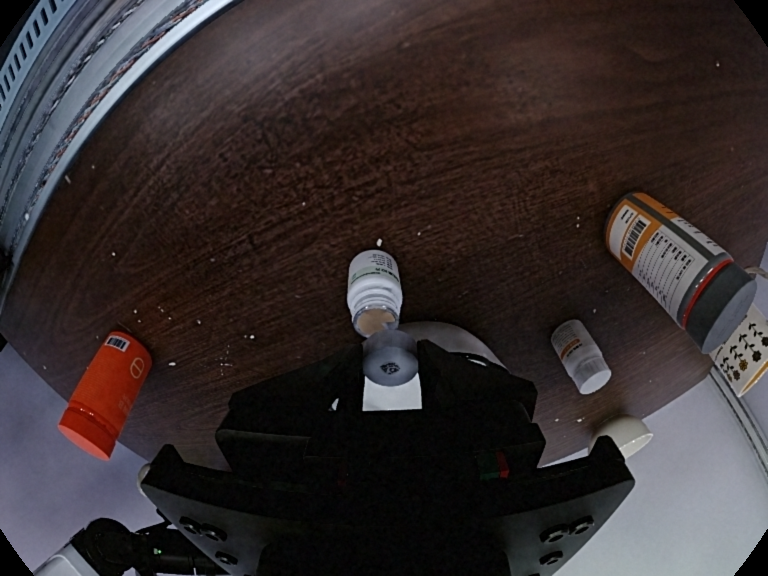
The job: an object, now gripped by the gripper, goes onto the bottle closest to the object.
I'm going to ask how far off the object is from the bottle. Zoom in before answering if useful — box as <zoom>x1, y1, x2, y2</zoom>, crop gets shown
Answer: <zoom>320, 280, 460, 420</zoom>
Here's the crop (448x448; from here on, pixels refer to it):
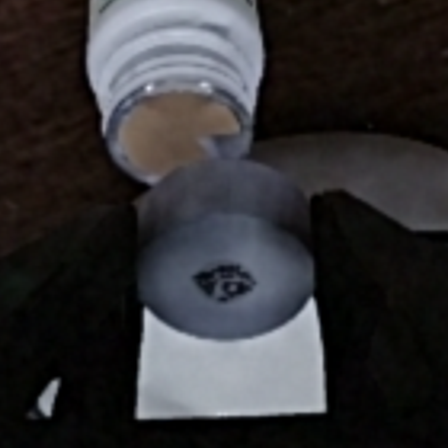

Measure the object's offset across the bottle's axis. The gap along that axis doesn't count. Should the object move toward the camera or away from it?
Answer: toward

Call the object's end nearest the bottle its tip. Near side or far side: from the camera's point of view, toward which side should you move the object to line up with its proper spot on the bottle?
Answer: Near side

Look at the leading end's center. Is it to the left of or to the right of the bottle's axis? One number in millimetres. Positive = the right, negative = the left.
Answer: 5.9

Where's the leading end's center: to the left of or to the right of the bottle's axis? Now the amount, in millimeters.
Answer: 5.9 mm right

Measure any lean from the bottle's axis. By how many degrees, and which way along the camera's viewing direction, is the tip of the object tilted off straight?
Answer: 7° away from the camera

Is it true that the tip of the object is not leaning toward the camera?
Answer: Yes

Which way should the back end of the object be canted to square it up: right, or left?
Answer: It should be canted right.

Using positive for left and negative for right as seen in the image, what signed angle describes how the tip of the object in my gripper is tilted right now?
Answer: -4°
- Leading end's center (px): (225, 226)
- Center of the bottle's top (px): (179, 138)
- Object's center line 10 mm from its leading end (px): (225, 273)
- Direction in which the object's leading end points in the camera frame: [0.02, -0.50, 0.87]
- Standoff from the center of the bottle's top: 13.2 mm
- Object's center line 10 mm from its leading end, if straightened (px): (230, 279)
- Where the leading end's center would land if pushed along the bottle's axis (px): (219, 162)
